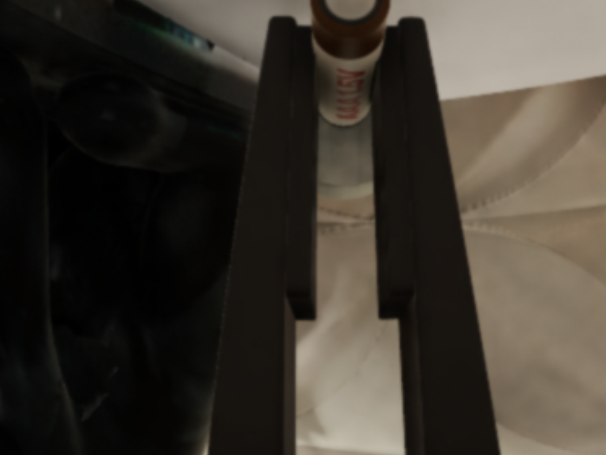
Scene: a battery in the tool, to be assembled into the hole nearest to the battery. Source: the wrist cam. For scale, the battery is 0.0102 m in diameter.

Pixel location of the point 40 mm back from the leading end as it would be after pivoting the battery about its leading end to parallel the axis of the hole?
(343, 29)

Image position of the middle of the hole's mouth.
(343, 100)

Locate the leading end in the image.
(343, 100)

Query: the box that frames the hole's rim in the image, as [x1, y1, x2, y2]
[315, 74, 371, 128]

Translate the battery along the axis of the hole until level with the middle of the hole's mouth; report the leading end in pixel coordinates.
(343, 109)

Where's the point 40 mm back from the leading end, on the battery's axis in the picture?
(349, 7)

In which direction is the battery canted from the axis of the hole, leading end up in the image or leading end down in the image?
Down

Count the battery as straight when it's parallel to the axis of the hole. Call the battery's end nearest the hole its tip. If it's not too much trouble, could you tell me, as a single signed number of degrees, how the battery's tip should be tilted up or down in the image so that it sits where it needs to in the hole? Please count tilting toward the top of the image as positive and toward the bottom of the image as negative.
+4°

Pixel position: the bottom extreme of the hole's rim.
(343, 128)

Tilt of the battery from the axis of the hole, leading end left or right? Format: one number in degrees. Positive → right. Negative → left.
-1

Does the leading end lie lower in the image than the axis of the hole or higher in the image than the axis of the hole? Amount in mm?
Lower, 1.7 mm

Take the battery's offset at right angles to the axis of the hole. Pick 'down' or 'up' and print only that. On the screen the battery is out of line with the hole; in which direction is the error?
down

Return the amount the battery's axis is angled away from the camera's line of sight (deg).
18°

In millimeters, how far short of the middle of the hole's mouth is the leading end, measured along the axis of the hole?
Unclear when looking along the axis: roughly 0 to 12 mm. A look from the side would help.
